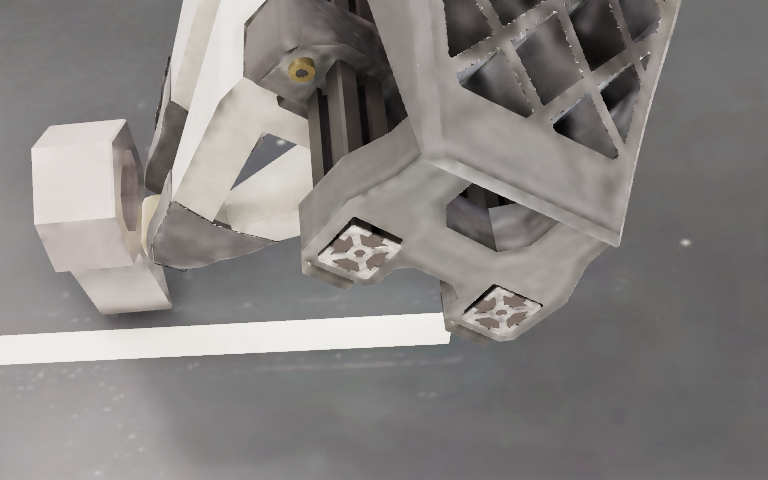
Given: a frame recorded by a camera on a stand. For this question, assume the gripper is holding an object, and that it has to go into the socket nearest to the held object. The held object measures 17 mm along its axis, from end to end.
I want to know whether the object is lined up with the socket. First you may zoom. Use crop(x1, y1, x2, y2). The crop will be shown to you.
crop(0, 120, 240, 360)
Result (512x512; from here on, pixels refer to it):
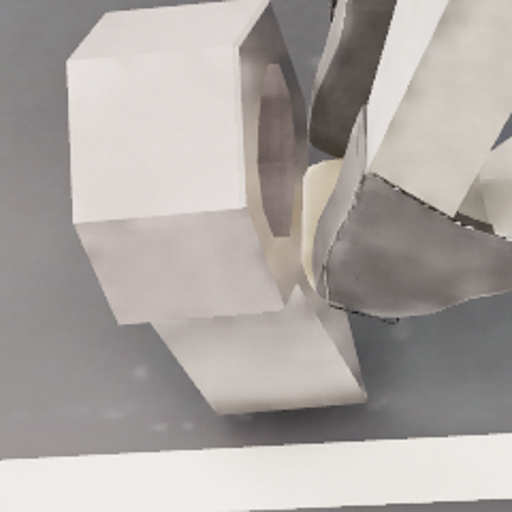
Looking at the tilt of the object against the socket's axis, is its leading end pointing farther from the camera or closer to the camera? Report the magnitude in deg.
3° closer
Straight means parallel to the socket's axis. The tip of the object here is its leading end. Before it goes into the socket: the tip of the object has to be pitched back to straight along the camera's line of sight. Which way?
Away from the lens
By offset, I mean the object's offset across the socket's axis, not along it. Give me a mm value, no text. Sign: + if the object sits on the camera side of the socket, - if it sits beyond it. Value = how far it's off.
-3
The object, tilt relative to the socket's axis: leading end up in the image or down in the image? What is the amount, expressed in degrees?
3° down
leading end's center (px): [306, 229]
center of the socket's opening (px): [277, 152]
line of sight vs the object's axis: 80°
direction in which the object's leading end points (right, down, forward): [-0.99, 0.13, 0.03]
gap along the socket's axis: 2 mm
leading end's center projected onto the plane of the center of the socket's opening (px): [291, 231]
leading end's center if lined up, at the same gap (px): [292, 151]
